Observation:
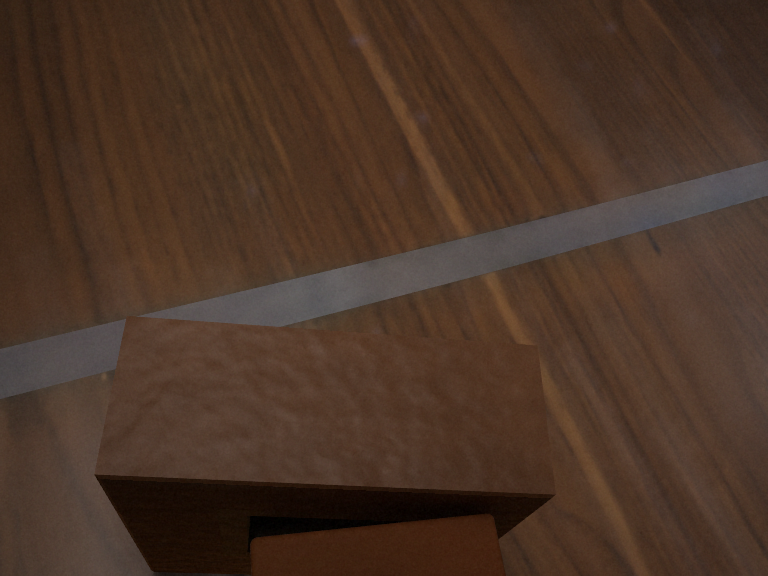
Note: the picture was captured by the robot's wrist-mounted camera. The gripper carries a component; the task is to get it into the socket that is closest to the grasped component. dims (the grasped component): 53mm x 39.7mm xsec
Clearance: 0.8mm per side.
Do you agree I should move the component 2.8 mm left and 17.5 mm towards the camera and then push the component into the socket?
Not yet. That move goes the wrong way. Swing the component's tail end 8 deg left, pivoting on its leading end. Move the component 2.8 mm left and 17.5 mm away from the camera. Then guide it straight in.
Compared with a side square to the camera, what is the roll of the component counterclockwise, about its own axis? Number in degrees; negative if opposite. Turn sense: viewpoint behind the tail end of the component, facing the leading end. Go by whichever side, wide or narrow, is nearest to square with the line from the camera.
-9
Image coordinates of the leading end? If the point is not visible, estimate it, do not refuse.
[364, 546]
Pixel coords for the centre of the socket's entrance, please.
[353, 539]
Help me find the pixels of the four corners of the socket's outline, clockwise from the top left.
[246, 515], [475, 524], [438, 558], [247, 552]
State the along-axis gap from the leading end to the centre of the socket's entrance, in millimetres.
5.3 mm
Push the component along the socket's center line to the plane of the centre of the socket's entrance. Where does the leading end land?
[364, 523]
